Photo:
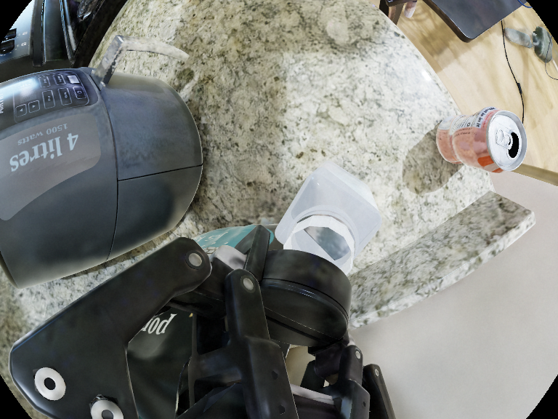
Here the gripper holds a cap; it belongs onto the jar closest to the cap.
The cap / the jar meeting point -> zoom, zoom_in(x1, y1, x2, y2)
zoom_in(200, 170, 400, 370)
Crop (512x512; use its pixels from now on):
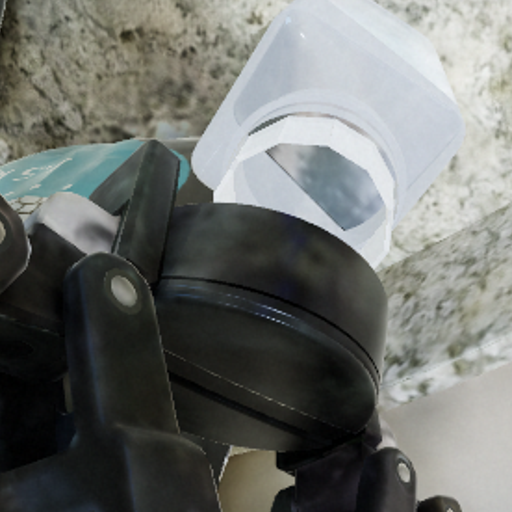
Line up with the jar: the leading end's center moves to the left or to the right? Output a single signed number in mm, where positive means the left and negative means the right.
-5.1
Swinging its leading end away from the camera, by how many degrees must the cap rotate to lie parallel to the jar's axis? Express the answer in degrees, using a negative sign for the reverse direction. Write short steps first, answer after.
If it were straight, the cap would be seen about 39° from end-on
It's seen about 55° from end-on
Its rear end leans 55 - 39 = 16° further from the camera, so its leading end points nearer to the camera
So: +16
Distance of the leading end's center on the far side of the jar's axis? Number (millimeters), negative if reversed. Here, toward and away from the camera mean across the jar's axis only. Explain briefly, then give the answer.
Leading end at [249, 300], jar at [301, 223]
Gap along the axis ≈ 38.8 mm
Pushed straight on, it lands at [285, 207]
Its miss has a component of 10.1 px nearer to the camera
Scale that way ≈ 3.46 px/mm
Offset = 10.1 / 3.46 = 2.9 mm
So: -2.9
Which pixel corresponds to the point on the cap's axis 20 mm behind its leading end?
[222, 389]
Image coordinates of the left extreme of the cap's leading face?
[120, 258]
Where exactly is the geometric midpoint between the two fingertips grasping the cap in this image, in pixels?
[235, 249]
